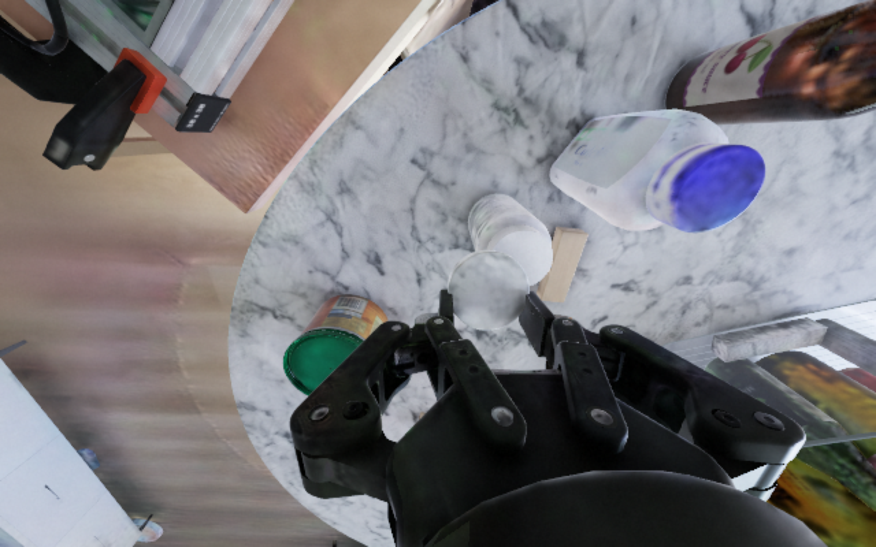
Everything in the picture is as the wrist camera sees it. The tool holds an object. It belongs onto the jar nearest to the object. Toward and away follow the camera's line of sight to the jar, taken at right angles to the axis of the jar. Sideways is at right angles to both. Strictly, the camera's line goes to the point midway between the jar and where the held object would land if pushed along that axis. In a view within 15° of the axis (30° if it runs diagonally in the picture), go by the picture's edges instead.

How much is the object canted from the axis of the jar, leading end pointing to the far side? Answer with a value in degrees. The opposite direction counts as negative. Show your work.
If it were straight, the object would be seen about 30° from end-on
It's seen about 15° from end-on
Its rear end leans 30 - 15 = 15° to the near side, so its leading end points to the far side
Answer: 15
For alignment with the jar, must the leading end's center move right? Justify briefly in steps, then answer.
Leading end at [484, 287], jar at [520, 260]
Gap along the axis ≈ 13.8 mm
Pushed straight on, it lands at [481, 277]
Its miss has a component of 42.0 px left
Scale that way ≈ 1.57 px/mm
Offset = 42.0 / 1.57 = 26.8 mm
Answer: Yes
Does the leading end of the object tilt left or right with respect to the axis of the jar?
Left
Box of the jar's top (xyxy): [488, 230, 553, 288]
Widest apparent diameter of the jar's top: 66 px
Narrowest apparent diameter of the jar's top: 56 px
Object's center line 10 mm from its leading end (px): [487, 290]
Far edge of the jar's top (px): [531, 286]
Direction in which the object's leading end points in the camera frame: [-0.01, -0.13, 0.99]
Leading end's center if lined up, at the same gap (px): [526, 270]
